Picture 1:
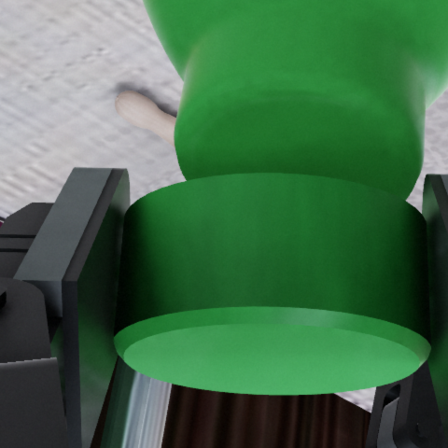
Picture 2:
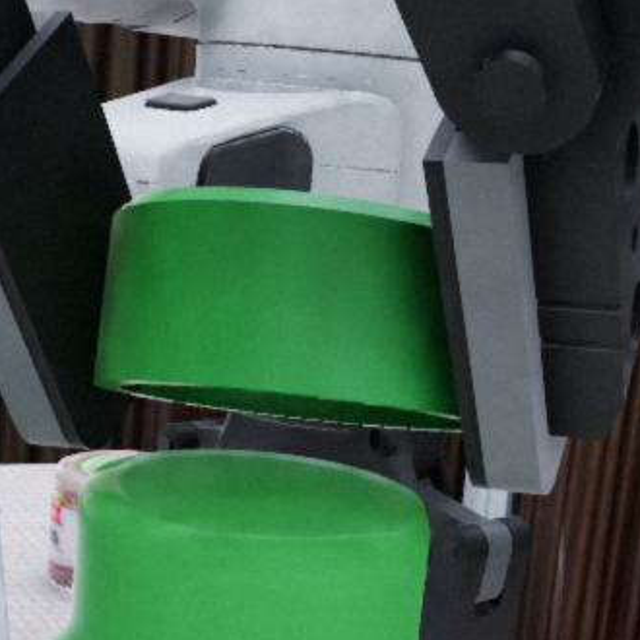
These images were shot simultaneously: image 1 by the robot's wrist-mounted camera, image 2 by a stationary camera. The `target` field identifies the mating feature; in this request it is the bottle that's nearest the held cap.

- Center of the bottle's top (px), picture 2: (258, 490)
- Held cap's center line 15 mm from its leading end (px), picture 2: (317, 257)
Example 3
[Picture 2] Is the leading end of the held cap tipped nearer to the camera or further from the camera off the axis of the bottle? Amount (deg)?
Nearer, 15°
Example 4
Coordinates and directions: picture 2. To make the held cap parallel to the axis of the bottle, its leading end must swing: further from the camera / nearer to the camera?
Further
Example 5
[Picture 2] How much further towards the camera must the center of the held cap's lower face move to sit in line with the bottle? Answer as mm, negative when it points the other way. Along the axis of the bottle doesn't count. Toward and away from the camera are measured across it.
+3.1
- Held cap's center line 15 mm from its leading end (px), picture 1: (272, 343)
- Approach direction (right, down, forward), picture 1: [0.09, -0.73, 0.67]
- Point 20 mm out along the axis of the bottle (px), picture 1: (281, 295)
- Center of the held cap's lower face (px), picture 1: (275, 230)
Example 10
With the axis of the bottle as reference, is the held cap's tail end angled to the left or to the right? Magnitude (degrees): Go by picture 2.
Right, 1°
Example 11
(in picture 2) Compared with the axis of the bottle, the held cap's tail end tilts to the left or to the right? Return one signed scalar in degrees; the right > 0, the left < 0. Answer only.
+1
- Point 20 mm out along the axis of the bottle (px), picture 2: (277, 285)
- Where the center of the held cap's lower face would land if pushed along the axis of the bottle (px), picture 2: (293, 485)
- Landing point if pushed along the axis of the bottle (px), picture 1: (281, 182)
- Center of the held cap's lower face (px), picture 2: (301, 408)
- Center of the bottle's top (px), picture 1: (296, 165)
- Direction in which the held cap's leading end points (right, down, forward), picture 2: [-0.11, 0.99, -0.03]
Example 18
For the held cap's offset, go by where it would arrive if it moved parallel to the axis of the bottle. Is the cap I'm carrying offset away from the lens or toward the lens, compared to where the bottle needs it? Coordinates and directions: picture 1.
It's offset away from the lens.
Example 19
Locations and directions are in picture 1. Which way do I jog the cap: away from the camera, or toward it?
toward
